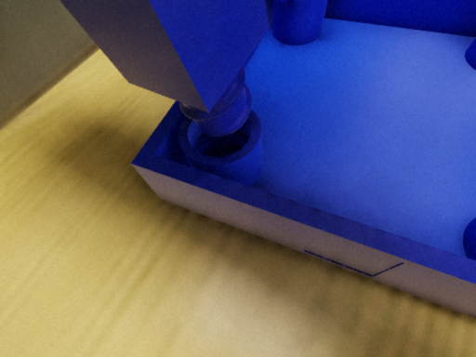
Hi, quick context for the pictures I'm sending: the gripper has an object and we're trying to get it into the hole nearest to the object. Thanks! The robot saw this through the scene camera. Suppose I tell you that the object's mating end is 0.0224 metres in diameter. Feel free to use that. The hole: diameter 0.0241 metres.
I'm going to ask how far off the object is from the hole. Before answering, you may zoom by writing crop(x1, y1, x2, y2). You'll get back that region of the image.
crop(80, 0, 350, 270)
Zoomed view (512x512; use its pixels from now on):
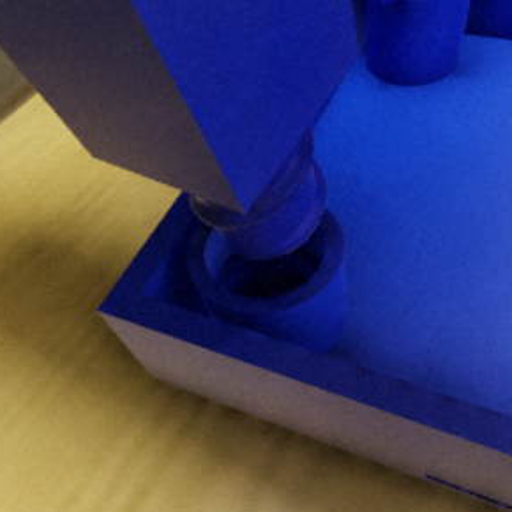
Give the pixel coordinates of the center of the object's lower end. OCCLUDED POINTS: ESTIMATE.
(271, 217)
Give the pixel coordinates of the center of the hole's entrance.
(264, 247)
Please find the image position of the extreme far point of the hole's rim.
(255, 203)
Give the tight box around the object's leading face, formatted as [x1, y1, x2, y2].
[222, 174, 323, 263]
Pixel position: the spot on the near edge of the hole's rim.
(275, 296)
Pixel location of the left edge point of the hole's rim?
(204, 259)
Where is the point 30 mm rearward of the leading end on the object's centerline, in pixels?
(207, 77)
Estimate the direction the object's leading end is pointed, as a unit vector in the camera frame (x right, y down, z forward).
[0.24, 0.40, 0.88]
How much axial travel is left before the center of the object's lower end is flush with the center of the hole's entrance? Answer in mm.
6.1 mm
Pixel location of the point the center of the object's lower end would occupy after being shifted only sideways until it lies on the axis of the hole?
(259, 225)
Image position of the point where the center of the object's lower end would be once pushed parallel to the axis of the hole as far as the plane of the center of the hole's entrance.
(275, 238)
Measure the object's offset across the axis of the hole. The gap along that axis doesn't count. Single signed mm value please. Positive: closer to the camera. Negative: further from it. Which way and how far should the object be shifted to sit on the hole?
1.5
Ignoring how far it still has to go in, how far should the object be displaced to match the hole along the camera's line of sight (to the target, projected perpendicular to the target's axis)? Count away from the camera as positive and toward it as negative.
-1.5 mm
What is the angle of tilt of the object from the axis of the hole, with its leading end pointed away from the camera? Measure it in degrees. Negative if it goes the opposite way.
3
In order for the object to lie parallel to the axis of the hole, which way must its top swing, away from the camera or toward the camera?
Away
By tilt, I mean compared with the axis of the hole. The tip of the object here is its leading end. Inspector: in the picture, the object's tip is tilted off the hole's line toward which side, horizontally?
Right
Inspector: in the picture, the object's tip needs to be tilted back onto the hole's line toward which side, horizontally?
Left
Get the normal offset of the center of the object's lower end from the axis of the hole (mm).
2.9 mm
